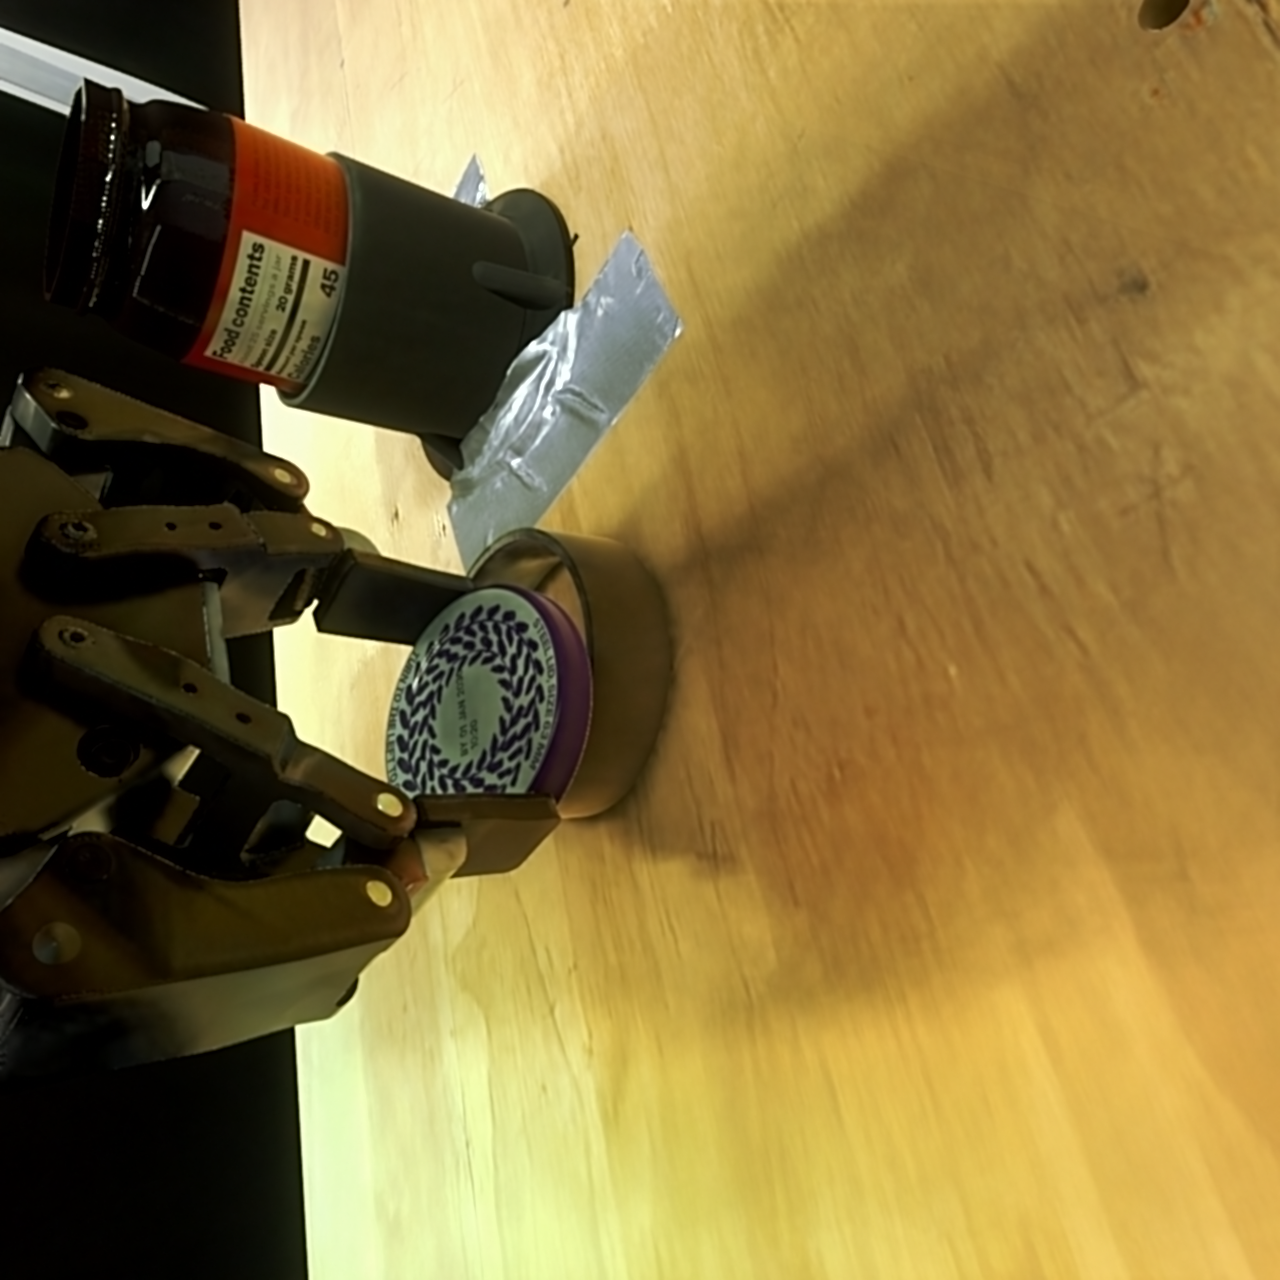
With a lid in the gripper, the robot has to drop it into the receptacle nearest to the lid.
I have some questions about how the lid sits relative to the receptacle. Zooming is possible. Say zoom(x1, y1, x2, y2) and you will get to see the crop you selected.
zoom(240, 330, 950, 1040)
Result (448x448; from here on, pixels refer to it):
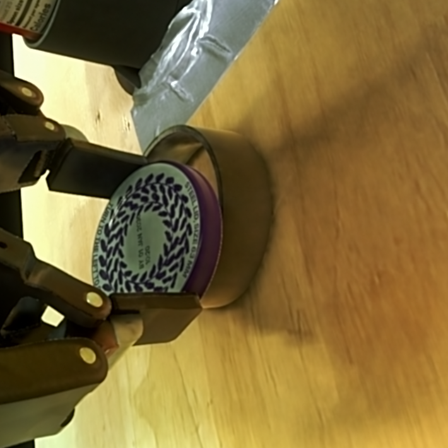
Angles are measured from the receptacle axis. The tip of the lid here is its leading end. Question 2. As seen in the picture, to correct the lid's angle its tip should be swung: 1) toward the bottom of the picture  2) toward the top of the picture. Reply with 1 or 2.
2
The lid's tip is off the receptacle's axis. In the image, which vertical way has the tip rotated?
Down
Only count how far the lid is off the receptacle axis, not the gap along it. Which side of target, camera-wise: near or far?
Near.
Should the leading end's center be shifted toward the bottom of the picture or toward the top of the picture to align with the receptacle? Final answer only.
up
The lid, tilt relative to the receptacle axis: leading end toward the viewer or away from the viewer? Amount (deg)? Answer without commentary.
9 degrees away
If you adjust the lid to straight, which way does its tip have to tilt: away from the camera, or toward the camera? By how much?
Toward the camera, 9 degrees
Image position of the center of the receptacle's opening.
(168, 217)
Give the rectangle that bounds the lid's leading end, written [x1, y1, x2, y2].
[108, 164, 223, 333]
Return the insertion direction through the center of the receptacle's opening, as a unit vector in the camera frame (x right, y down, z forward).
[0.77, 0.10, 0.63]
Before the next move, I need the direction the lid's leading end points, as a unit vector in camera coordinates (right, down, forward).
[0.64, 0.26, 0.72]
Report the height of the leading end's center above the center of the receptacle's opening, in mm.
18.3
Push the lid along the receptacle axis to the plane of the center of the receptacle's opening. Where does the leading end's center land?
(199, 248)
